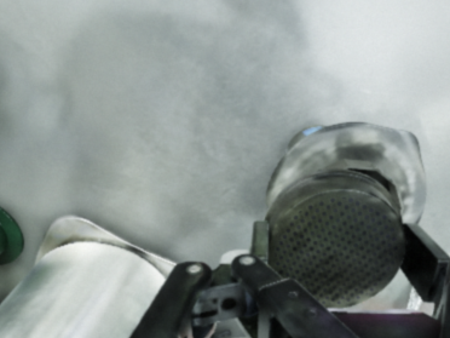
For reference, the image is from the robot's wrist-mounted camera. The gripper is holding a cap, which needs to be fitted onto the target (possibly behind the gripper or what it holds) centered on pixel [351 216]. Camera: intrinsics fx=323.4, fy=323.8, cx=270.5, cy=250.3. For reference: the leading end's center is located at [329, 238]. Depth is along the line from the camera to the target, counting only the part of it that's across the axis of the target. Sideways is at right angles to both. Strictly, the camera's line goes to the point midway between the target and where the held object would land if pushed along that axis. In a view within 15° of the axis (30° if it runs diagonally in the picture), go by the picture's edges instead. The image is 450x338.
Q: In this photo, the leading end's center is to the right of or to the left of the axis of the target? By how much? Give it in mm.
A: Left, 16 mm
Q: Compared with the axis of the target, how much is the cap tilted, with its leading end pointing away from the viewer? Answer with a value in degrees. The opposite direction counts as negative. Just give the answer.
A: 1
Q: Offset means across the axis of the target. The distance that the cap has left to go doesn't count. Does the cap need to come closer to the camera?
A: No.
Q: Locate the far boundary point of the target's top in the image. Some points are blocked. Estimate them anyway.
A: [369, 255]
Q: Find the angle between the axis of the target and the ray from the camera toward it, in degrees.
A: 29°
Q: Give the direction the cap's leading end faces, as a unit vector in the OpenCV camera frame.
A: [-0.01, -0.50, 0.87]
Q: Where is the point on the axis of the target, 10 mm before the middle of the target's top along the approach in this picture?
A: [355, 224]
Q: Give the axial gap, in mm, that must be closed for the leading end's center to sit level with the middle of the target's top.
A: 27 mm
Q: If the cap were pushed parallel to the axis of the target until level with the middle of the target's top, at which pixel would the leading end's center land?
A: [321, 216]
